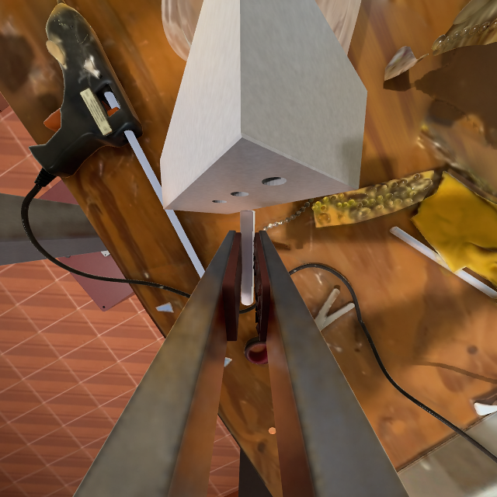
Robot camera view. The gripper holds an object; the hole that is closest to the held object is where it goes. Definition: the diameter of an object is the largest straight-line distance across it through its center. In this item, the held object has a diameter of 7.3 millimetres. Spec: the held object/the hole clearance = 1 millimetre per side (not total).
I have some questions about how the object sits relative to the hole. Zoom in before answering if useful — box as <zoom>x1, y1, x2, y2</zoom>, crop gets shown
<zoom>180, 150, 300, 270</zoom>
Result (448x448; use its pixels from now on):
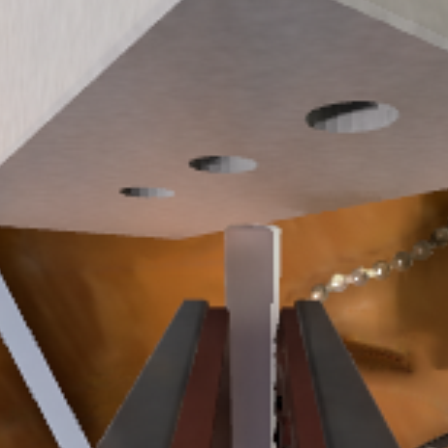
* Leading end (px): (252, 225)
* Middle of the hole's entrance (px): (223, 165)
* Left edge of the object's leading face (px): (223, 225)
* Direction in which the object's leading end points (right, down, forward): [0.00, -0.95, -0.32]
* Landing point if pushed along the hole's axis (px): (252, 159)
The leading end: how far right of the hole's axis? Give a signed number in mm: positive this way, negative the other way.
3.8
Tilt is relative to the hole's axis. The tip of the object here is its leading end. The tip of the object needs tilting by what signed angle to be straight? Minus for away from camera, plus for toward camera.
-12°
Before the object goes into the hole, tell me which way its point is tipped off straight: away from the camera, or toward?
Toward
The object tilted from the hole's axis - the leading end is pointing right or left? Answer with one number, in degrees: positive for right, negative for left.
0
